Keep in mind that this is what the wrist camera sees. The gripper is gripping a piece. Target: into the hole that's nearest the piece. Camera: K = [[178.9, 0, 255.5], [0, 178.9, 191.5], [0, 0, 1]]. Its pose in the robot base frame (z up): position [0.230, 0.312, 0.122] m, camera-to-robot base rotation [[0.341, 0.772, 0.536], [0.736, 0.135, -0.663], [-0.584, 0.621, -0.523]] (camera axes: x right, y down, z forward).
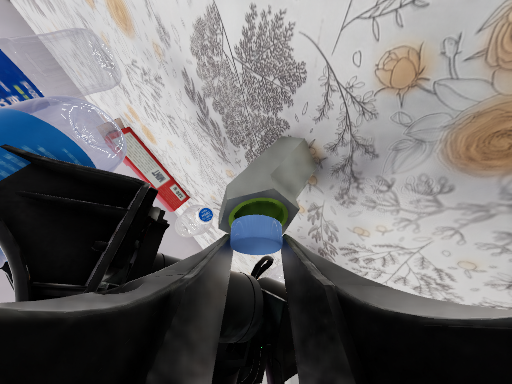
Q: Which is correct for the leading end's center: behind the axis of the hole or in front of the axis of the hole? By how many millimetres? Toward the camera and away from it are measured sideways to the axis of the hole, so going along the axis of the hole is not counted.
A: 0.9 mm in front
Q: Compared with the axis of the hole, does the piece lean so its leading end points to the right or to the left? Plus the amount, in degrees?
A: 9.6 deg right
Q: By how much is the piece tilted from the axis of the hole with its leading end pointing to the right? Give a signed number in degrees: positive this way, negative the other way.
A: 9.6
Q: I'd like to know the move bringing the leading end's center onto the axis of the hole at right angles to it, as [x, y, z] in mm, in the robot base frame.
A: [1.4, 1.3, -1.5]
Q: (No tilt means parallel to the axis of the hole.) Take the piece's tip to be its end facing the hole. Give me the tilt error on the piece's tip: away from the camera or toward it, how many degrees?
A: Toward the camera, 11.0°
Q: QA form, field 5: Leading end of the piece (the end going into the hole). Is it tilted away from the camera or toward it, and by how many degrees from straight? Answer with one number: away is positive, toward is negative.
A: -11.0°
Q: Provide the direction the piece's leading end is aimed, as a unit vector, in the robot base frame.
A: [-0.29, -0.49, -0.82]
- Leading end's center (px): (256, 226)
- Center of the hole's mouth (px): (258, 219)
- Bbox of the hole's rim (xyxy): [232, 201, 283, 234]
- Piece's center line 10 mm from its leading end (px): (256, 241)
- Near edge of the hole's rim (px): (255, 201)
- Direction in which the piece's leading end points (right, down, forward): [0.02, -0.80, 0.60]
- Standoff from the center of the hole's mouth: 6.3 mm
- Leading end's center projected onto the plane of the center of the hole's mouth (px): (255, 219)
